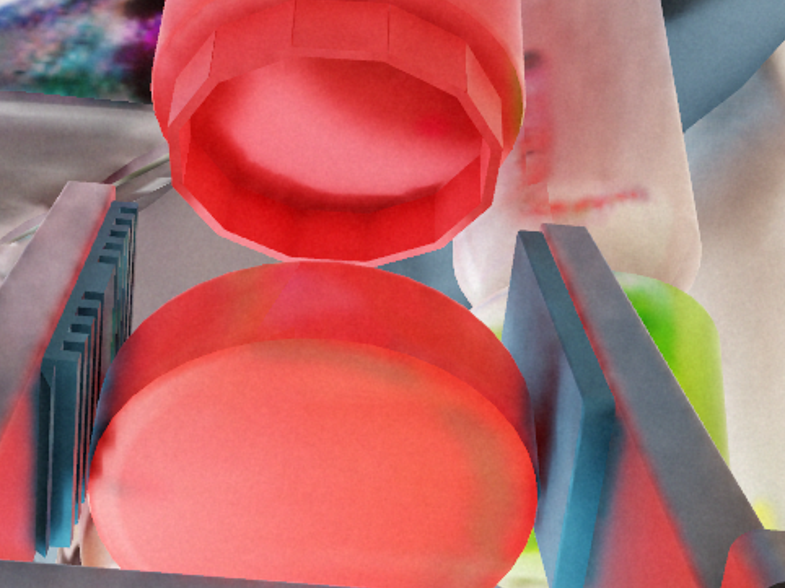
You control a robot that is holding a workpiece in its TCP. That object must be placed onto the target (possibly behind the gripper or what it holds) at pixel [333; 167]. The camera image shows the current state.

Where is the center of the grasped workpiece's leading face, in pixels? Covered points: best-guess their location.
(315, 426)
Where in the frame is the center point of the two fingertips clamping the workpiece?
(321, 290)
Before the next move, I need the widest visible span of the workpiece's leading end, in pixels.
433
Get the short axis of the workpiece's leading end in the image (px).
311
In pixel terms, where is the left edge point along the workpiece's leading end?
(99, 414)
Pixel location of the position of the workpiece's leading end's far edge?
(307, 568)
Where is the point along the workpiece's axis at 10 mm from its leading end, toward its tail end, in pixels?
(313, 495)
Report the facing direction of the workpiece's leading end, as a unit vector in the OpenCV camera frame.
[0.02, -0.58, 0.82]
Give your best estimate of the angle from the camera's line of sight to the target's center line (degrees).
49.2
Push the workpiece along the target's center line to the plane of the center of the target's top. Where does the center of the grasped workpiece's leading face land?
(331, 193)
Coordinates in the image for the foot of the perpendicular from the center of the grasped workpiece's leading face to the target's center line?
(317, 402)
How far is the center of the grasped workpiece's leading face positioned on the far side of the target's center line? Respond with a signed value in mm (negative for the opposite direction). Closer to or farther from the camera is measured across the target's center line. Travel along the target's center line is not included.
5.0
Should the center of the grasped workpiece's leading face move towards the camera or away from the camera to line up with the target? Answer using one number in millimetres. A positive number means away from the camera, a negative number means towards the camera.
-5.0
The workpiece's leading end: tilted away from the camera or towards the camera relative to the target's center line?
away
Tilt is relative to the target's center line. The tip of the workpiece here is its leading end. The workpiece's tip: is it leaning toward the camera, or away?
away
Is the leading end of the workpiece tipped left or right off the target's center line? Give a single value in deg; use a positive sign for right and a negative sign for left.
-1.0
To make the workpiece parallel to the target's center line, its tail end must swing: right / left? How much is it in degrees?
1.0° left
